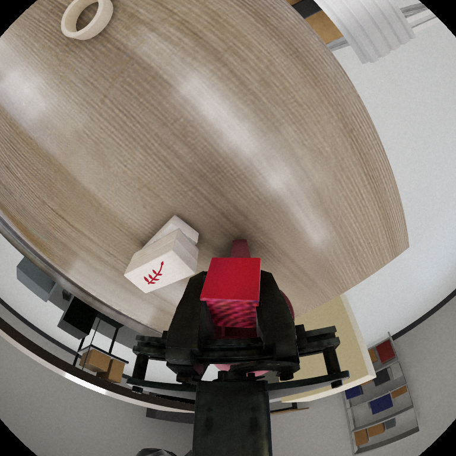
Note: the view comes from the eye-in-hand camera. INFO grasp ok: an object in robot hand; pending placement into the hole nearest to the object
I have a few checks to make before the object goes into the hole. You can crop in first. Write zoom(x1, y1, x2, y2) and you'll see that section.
zoom(200, 260, 300, 360)
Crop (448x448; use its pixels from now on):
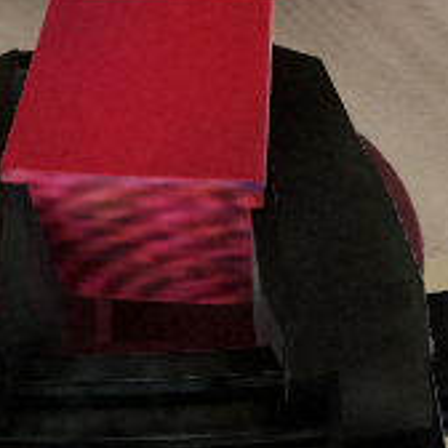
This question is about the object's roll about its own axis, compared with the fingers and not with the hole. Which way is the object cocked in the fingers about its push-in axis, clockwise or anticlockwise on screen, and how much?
clockwise, 8°
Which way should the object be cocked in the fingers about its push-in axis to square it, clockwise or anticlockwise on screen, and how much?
anticlockwise, 8°
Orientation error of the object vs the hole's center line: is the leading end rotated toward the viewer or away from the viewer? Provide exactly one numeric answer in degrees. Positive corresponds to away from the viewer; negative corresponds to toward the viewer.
-1
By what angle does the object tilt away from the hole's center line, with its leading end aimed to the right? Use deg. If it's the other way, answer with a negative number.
0
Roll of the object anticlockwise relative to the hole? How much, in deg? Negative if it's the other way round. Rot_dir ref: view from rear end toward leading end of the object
-8
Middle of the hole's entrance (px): (195, 249)
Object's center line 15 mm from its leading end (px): (156, 144)
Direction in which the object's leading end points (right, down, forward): [0.11, 0.83, 0.55]
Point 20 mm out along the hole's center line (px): (187, 174)
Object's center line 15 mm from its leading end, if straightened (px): (157, 146)
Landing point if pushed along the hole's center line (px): (172, 255)
